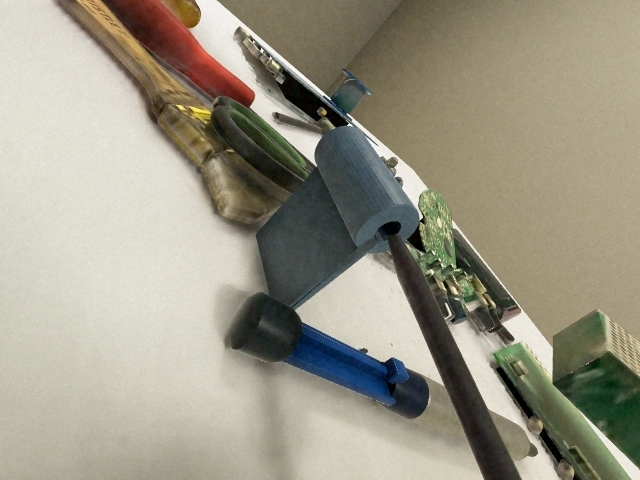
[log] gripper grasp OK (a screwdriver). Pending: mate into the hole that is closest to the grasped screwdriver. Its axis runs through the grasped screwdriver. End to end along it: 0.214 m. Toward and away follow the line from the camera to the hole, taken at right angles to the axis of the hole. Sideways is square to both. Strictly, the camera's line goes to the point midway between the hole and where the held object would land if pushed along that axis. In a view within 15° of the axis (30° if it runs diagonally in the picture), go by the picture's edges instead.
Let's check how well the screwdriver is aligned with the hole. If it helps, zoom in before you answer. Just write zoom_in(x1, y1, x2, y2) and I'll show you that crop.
zoom_in(330, 210, 440, 320)
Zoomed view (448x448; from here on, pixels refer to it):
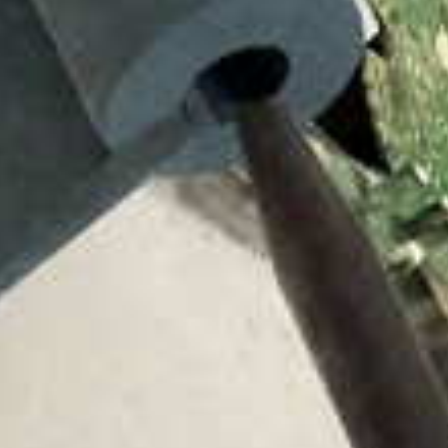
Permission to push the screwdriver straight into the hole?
No. Swing the screwdriver's tail end 6.7° to the right, pivoting on its leading end. Then guide it straight in.
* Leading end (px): x=256, y=108
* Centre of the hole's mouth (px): x=235, y=87
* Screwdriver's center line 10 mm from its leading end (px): x=306, y=229
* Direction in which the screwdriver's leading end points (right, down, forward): [-0.18, -0.78, 0.60]
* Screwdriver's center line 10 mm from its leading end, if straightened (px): x=325, y=223
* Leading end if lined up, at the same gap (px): x=249, y=111
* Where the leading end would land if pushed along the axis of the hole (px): x=242, y=84
